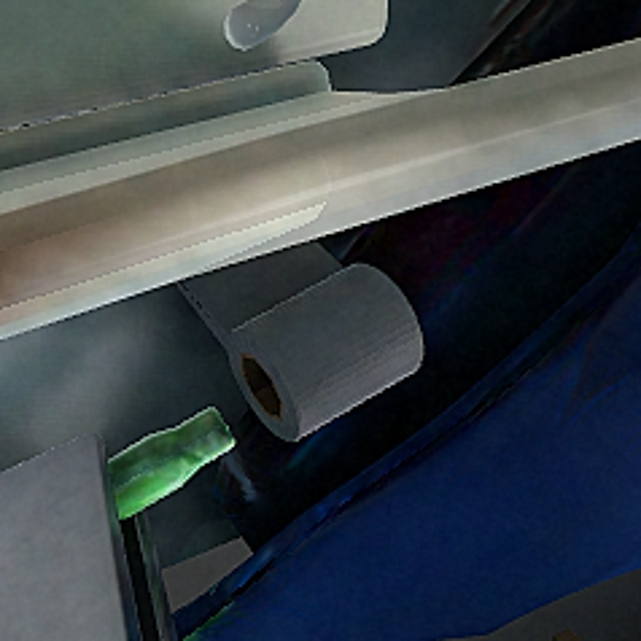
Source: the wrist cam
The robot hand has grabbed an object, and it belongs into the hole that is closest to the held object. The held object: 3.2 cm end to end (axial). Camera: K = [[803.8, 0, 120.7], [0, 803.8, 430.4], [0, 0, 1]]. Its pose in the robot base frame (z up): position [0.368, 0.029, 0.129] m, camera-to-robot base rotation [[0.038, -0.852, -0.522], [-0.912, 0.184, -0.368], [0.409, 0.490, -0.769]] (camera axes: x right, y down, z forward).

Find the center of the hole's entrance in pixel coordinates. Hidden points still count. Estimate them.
(261, 386)
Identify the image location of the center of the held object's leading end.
(225, 424)
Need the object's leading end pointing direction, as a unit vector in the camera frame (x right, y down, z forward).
[0.85, -0.52, -0.13]
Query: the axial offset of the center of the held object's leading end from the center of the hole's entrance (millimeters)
6
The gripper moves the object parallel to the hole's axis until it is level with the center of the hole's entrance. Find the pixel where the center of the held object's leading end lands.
(255, 407)
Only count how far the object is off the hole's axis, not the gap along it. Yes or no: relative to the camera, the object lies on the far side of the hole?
Yes
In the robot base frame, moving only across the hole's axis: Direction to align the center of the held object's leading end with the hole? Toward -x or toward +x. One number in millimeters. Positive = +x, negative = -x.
7
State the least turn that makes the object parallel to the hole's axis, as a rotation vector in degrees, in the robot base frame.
[10, 4, -12]
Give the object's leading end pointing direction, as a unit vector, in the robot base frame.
[0.54, -0.82, 0.19]
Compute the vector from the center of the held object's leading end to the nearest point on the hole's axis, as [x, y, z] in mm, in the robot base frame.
[7.3, 2.8, 4.8]
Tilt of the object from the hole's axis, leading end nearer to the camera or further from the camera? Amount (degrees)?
16° nearer
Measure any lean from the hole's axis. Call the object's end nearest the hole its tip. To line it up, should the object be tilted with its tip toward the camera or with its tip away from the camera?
Tilt it 16° with its tip away from the camera.
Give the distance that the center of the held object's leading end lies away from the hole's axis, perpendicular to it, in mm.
9
